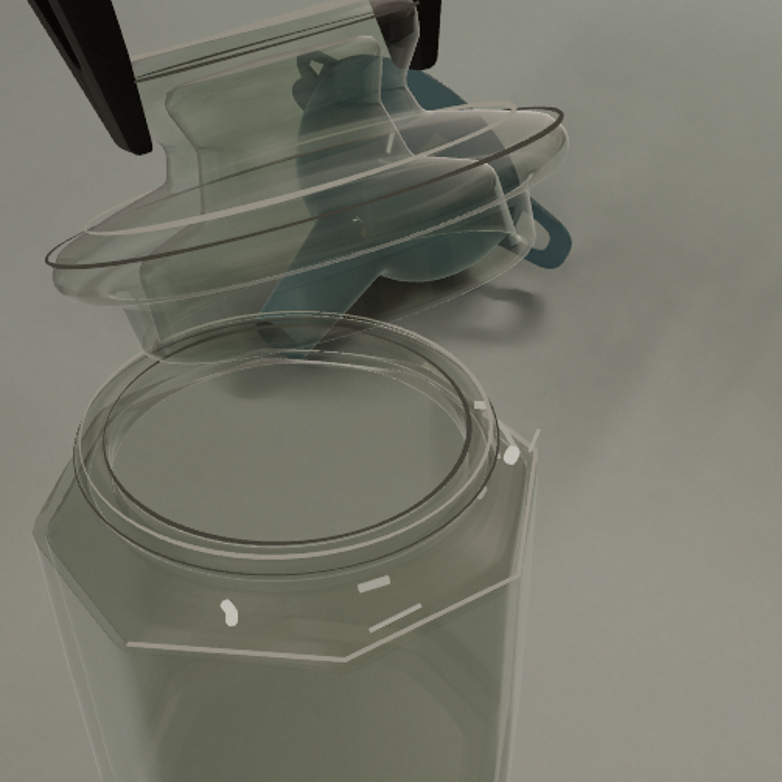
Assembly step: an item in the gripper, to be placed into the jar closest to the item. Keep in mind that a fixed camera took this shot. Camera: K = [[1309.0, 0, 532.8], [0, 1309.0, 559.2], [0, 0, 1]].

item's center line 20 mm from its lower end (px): (308, 187)
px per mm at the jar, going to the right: 4.4
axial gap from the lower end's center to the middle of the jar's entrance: 49.6 mm
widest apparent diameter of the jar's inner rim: 365 px
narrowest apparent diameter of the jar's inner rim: 215 px
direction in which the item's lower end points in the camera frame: [0.24, 0.88, 0.42]
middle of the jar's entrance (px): (287, 422)
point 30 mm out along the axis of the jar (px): (277, 309)
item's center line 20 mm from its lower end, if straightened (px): (335, 195)
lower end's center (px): (341, 292)
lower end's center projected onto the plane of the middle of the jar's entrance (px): (351, 493)

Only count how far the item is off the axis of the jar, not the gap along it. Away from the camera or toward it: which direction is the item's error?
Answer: Toward the camera.

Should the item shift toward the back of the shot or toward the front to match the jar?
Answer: Toward the back
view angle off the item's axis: 78°
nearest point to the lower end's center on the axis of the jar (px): (269, 225)

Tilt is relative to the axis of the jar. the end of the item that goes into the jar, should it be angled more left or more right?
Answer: left

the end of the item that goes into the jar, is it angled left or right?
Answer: right

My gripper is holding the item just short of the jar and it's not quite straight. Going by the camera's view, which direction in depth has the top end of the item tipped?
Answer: Away from the camera
